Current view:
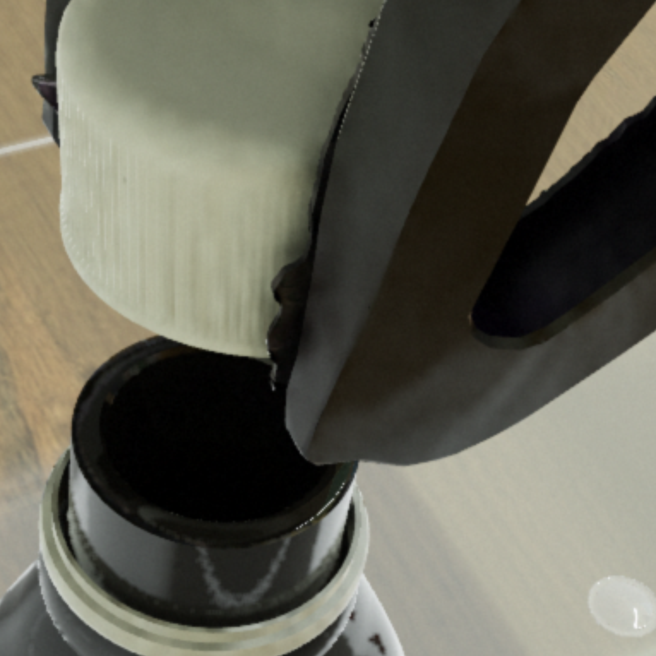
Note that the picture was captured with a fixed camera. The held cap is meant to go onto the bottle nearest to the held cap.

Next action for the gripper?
Swing the held cap's top 4.8 degrees right and 3.8 degrees toward the camera, pivoting on its lower end. Move the held cap 1.7 mm left and 2.8 mm away from the camera. Then push it straight on.
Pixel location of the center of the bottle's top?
[218, 429]
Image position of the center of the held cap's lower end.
[270, 220]
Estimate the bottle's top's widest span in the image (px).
291 px
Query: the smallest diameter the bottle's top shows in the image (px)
218 px
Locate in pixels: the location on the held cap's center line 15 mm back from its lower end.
[277, 38]
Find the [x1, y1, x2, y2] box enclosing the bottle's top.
[70, 323, 360, 546]
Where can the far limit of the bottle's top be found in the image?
[233, 325]
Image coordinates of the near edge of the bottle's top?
[201, 544]
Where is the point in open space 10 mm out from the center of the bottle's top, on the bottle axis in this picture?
[229, 347]
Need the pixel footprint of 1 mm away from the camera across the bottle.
9.0
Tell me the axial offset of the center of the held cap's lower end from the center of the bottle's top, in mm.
26.7 mm
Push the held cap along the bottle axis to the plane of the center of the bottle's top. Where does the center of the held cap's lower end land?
[235, 458]
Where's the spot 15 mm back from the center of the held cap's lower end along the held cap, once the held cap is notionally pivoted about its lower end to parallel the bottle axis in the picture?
[295, 49]
